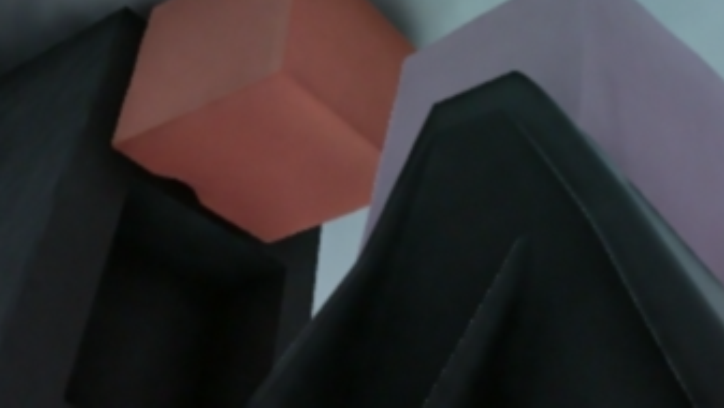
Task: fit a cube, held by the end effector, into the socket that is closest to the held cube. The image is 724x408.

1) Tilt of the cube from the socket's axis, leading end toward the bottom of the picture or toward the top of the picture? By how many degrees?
0°
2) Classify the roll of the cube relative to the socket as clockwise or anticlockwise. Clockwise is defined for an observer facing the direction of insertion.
clockwise
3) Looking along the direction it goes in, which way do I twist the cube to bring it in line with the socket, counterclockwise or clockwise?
Twist it 2° counterclockwise.
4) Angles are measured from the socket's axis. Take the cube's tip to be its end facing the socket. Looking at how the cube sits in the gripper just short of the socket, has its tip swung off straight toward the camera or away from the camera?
Its tip has swung 16° away from the camera.
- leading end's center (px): (471, 213)
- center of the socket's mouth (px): (195, 321)
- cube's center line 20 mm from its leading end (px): (581, 171)
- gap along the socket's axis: 53 mm
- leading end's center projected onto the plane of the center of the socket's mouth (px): (193, 320)
